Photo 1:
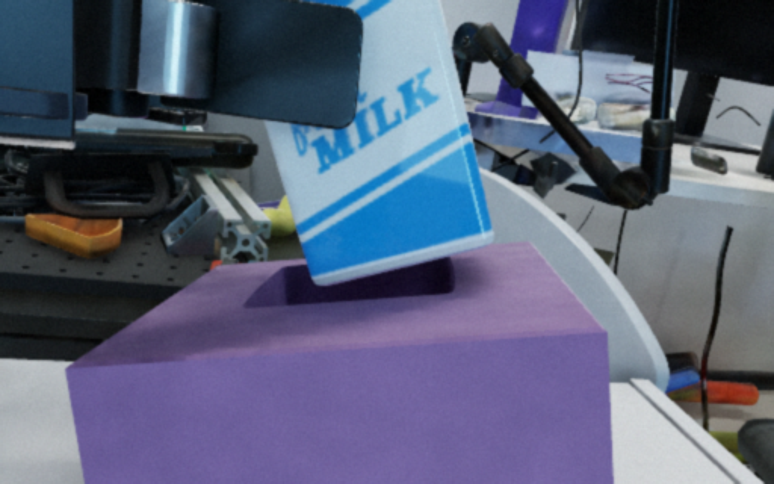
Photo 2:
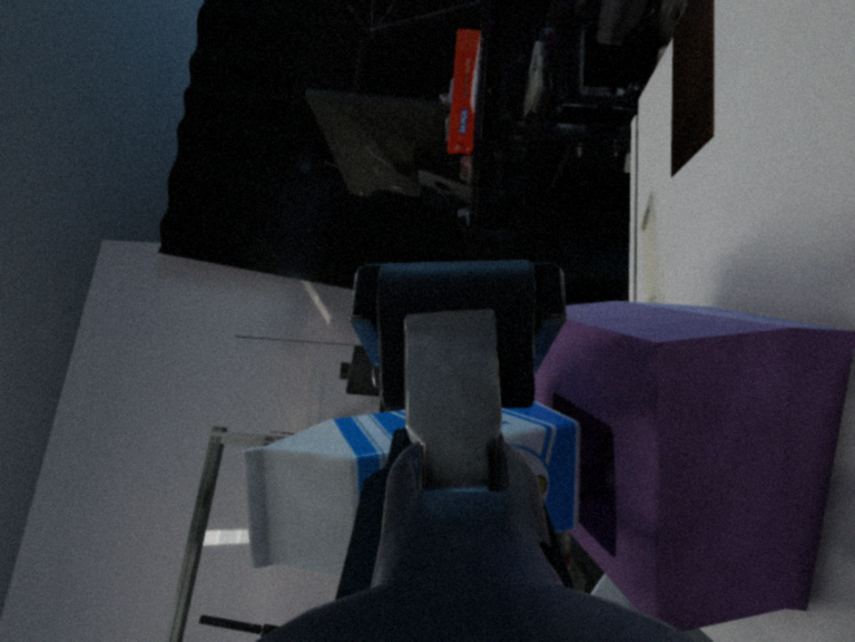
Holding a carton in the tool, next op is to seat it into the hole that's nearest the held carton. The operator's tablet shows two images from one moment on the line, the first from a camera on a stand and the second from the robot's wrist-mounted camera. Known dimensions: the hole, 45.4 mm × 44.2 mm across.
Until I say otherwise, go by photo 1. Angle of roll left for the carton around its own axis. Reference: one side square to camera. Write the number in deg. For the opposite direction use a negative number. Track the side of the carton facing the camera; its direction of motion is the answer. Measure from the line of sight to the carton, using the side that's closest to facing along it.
5
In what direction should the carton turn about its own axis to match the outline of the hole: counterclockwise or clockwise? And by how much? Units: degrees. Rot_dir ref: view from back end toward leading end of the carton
1° counterclockwise
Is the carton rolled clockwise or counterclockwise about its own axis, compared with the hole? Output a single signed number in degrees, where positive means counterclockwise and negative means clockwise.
-1
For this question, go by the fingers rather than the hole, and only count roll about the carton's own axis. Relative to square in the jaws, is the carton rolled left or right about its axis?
Left
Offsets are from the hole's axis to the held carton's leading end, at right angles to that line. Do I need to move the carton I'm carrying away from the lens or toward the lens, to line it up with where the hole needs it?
I need to move it away from the lens.
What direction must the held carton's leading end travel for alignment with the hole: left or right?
Left
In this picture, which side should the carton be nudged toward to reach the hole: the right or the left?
It should be nudged toward the left.
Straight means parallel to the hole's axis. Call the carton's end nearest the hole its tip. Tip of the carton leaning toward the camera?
No
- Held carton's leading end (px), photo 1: (407, 248)
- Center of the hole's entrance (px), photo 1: (356, 277)
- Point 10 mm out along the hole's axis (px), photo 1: (352, 235)
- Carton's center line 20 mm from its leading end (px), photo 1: (384, 163)
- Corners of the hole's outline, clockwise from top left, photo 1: (235, 309), (281, 266), (451, 252), (457, 293)
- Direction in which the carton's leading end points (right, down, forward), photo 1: [0.26, 0.95, 0.19]
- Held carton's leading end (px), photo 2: (550, 455)
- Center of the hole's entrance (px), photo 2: (581, 468)
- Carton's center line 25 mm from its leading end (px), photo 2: (489, 466)
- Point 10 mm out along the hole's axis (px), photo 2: (554, 472)
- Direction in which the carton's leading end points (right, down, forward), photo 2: [0.94, -0.07, 0.34]
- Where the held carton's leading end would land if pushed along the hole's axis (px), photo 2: (565, 453)
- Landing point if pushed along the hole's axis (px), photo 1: (409, 274)
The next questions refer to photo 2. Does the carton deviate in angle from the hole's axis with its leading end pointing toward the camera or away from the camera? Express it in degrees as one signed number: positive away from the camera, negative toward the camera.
10
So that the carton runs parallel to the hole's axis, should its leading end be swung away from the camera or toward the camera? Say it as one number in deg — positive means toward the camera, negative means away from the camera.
10
